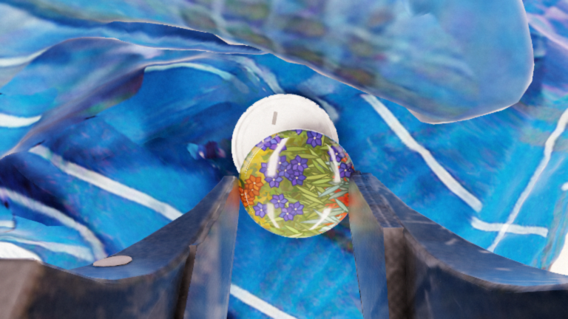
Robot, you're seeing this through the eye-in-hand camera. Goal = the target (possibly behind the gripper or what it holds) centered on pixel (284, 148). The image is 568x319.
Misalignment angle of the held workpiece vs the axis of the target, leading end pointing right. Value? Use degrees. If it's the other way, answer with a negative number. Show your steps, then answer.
Leading end at (297, 184)
10 mm back along its center line: (297, 196)
If it were straight, that would be at (296, 192)
The difference has a component of 0.7 px right
At about 2.89 px/mm, that's 0.7 / 2.89 = 0.2 mm
Its rear end leans asin(0.2 / 10) = 1° that way, so its leading end points left
Final answer: -1

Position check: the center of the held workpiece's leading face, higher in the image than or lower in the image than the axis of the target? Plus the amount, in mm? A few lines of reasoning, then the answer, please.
Leading end at (297, 184), target at (284, 148)
Gap along the axis ≈ 8.9 mm
Pushed straight on, it lands at (297, 178)
Its miss has a component of 29.9 px toward the bottom of the picture
Scale that way ≈ 2.51 px/mm
Offset = 29.9 / 2.51 = 11.9 mm
Final answer: Lower, 11.9 mm

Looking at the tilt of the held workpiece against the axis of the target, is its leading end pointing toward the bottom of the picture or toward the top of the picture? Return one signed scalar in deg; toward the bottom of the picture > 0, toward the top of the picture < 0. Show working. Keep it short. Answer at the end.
Leading end at (297, 184)
10 mm back along its center line: (297, 196)
If it were straight, that would be at (296, 192)
The difference has a component of 4.5 px toward the bottom of the picture
At about 2.78 px/mm, that's 4.5 / 2.78 = 1.6 mm
Its rear end leans asin(1.6 / 10) = 9° that way, so its leading end points toward the top of the picture
Final answer: -9

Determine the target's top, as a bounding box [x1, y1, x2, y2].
[231, 94, 338, 199]

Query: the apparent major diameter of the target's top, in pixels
109 px

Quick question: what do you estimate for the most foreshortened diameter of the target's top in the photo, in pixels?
105 px

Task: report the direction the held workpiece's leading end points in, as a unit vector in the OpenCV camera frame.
[0.03, -0.36, 0.93]

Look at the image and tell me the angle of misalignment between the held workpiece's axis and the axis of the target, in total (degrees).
9 degrees
